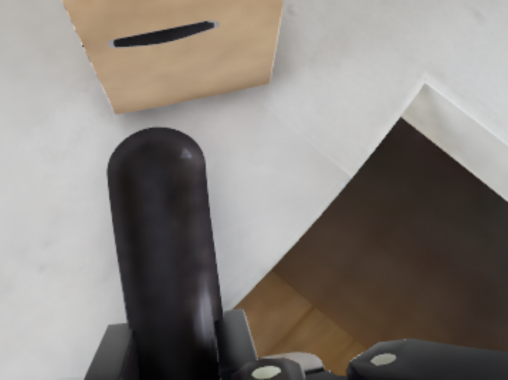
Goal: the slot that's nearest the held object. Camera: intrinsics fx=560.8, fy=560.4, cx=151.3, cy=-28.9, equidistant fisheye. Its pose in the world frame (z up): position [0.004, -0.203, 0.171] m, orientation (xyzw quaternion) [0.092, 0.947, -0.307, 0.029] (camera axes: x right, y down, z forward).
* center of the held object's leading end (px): [150, 129]
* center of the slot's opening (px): [164, 36]
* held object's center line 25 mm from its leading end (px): [164, 219]
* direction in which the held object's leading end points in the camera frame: [-0.13, -0.75, 0.65]
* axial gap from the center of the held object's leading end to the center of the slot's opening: 18.7 mm
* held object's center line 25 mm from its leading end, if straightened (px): [166, 220]
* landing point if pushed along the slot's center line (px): [140, 67]
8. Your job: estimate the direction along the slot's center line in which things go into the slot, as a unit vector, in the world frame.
[0.00, -1.00, 0.00]
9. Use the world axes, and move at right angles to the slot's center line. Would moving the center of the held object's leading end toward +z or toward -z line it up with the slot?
+z
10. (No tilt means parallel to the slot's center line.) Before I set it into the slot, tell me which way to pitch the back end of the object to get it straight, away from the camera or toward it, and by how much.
Away from the camera by 4°
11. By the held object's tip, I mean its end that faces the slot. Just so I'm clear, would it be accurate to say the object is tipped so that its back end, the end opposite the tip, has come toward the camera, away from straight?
Yes
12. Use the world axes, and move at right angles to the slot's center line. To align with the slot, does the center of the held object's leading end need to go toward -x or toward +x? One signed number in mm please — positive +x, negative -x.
-8.3
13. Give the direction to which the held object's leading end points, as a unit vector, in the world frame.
[-0.01, -1.00, -0.08]
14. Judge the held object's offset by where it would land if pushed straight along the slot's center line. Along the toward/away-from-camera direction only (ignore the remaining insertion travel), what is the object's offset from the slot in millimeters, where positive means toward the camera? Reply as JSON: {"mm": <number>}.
{"mm": -15.1}
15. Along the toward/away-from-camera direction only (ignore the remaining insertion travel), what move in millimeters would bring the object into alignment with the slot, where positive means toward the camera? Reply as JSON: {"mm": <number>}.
{"mm": 15.1}
